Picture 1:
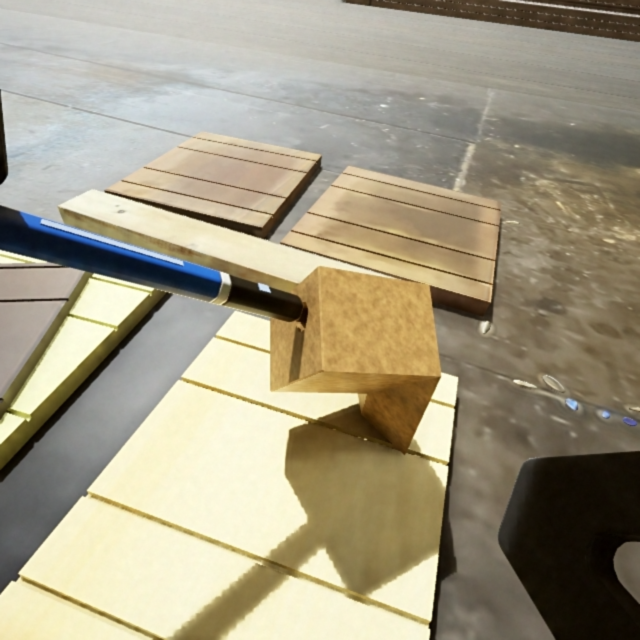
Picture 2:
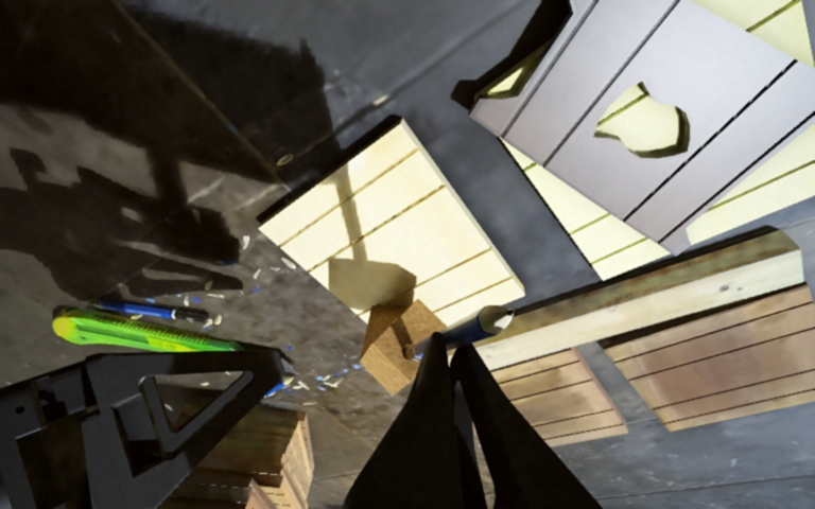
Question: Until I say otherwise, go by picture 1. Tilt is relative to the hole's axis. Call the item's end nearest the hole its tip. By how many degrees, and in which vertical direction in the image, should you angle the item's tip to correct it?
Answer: 7° up
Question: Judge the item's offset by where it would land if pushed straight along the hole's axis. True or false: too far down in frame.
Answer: False
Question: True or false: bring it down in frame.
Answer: True
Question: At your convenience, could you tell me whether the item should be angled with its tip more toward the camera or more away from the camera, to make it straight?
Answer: Toward
